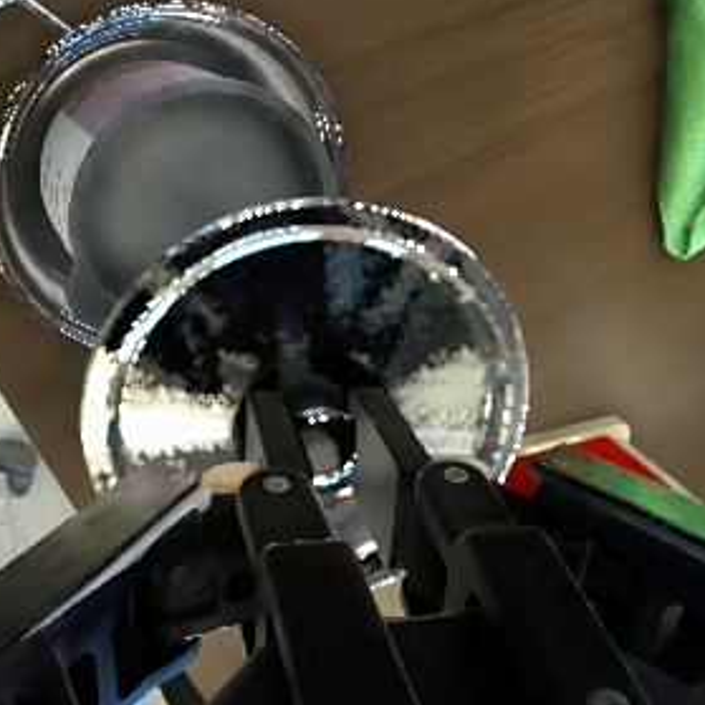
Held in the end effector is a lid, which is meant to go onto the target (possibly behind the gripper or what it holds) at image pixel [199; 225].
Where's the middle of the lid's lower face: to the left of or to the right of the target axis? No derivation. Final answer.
right
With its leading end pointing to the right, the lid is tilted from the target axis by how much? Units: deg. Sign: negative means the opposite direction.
14
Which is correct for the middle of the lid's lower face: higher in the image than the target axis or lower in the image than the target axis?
lower
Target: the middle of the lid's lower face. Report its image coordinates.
(311, 420)
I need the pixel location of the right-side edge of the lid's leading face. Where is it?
(493, 419)
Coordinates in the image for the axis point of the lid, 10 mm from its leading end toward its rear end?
(319, 443)
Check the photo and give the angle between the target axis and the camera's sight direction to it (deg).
23 deg
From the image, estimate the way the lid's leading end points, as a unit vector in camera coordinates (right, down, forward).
[-0.01, -0.48, 0.88]
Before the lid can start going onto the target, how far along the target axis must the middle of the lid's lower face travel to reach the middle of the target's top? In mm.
36.4 mm
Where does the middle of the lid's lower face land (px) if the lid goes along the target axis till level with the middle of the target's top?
(252, 351)
